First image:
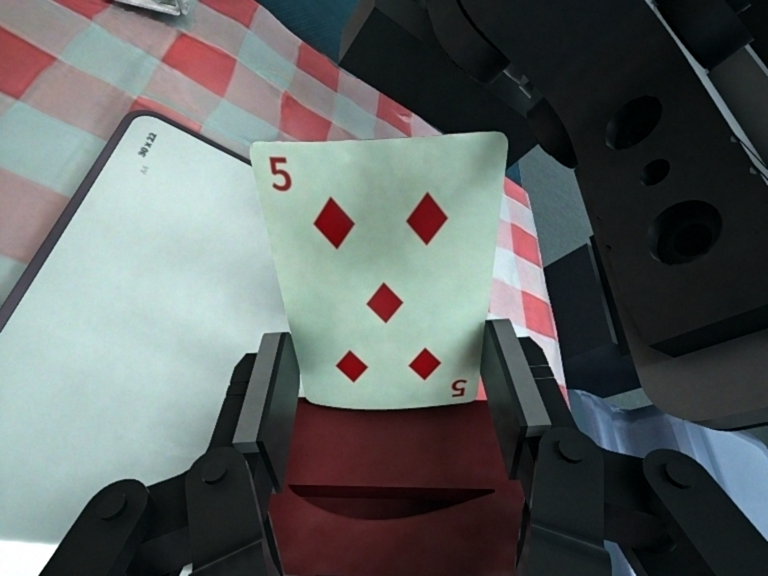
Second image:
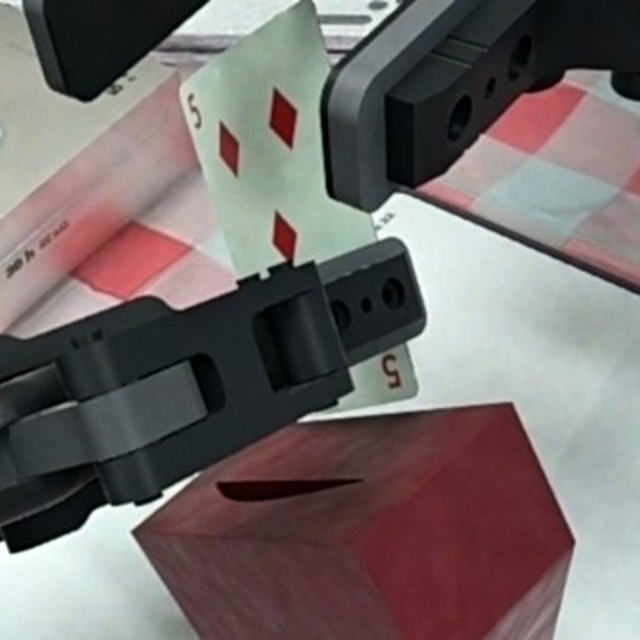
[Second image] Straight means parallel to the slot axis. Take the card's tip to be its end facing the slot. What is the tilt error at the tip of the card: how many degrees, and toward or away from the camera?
9.6° toward the camera
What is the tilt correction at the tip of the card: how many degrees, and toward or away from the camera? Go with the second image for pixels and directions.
9.6° away from the camera
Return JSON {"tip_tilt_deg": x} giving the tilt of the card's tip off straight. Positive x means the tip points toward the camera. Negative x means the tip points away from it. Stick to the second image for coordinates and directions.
{"tip_tilt_deg": 9.6}
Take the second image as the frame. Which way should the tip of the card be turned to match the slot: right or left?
Right
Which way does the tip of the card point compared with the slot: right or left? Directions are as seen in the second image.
Left
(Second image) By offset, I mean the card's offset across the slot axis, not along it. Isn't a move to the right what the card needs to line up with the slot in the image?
No
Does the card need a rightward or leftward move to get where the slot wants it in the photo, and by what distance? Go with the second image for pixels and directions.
Leftward, 24.2 mm
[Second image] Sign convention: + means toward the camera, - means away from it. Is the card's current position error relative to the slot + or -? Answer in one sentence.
The error is -.
